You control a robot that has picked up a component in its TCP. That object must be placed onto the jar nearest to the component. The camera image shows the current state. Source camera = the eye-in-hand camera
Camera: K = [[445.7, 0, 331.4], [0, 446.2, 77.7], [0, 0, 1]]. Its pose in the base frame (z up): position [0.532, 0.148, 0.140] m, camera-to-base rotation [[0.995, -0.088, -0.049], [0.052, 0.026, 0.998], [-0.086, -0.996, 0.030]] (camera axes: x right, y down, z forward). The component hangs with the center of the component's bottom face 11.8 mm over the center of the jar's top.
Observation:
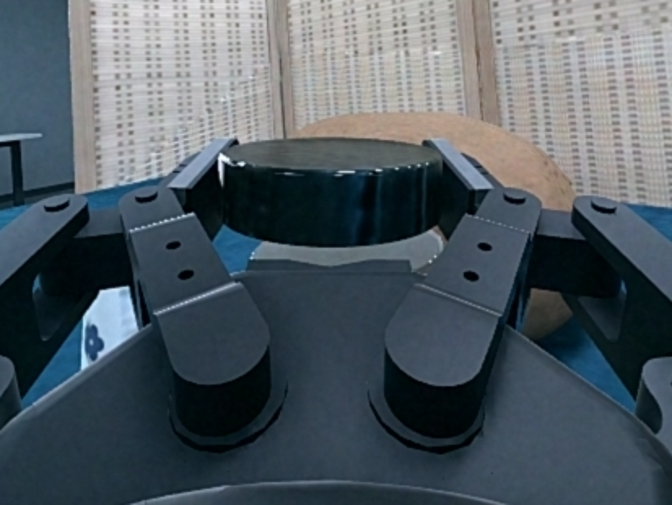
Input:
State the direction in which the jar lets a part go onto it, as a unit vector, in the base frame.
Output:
[0.00, 0.00, -1.00]

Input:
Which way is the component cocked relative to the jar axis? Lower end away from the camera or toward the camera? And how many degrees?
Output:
Away, 1°

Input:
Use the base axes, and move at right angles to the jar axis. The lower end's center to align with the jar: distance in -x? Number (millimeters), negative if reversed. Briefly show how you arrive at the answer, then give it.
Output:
Move right ≈ 3.9 mm, along [1.00, 0.06, 0.00]
Move away from the camera ≈ 2.9 mm, along [-0.06, 1.00, 0.00]
x: 3.9 × 1.0 + 2.9 × -0.06 = 3.7 mm
Answer: -3.7

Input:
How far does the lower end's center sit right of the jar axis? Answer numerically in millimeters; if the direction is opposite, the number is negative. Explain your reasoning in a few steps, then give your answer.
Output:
Lower end at (330, 208), jar at (346, 243)
Gap along the axis ≈ 11.8 mm
Pushed straight on, it lands at (333, 248)
Its miss has a component of 12.9 px left
Scale that way ≈ 3.32 px/mm
Offset = 12.9 / 3.32 = 3.9 mm
Answer: -3.9

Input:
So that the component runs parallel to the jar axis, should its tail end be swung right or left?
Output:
Left

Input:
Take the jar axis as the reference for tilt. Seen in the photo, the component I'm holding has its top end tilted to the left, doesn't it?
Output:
No

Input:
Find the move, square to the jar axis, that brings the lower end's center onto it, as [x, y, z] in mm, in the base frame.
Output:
[3.7, 3.2, 0.0]

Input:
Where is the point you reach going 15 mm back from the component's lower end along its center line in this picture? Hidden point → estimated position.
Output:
(330, 157)

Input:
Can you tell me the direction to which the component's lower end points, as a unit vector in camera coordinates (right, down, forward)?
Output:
[-0.01, 1.00, -0.01]

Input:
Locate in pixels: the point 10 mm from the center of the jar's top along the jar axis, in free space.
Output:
(343, 210)

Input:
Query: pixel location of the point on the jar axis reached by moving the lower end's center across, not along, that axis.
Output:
(342, 204)

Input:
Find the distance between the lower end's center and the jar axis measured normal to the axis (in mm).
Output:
4.8 mm
